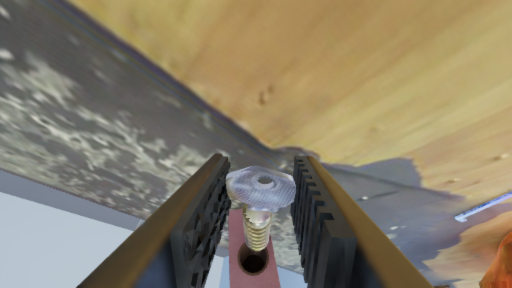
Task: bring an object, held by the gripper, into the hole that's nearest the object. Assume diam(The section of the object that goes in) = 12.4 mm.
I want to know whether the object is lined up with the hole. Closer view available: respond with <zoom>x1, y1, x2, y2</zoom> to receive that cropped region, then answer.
<zoom>190, 158, 320, 288</zoom>
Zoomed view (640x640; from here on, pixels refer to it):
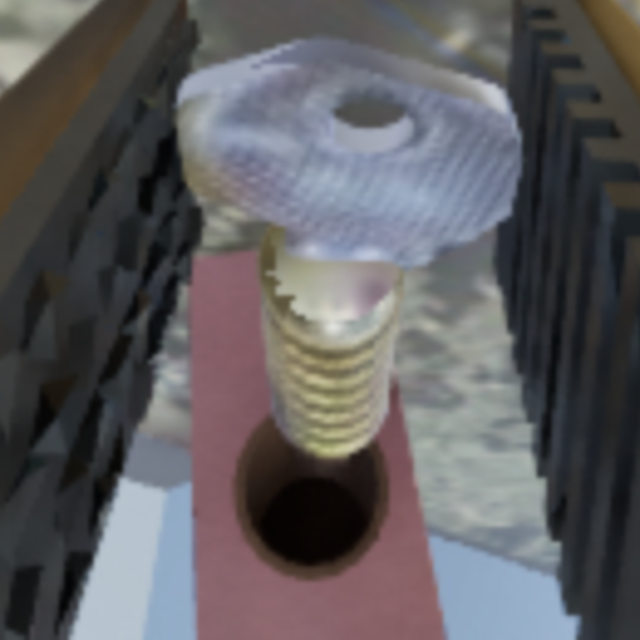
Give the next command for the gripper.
Move the object 2.2 mm to the left and 1.4 mm nearer to the camera. Then slide it straight in.
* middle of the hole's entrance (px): [311, 484]
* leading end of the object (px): [328, 396]
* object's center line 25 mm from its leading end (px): [330, 277]
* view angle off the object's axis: 21°
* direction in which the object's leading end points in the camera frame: [0.00, 0.75, 0.66]
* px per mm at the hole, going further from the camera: 9.5
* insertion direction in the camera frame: [0.01, 0.75, 0.66]
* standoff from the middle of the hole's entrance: 22.6 mm
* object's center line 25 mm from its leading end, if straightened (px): [328, 278]
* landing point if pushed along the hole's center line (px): [329, 470]
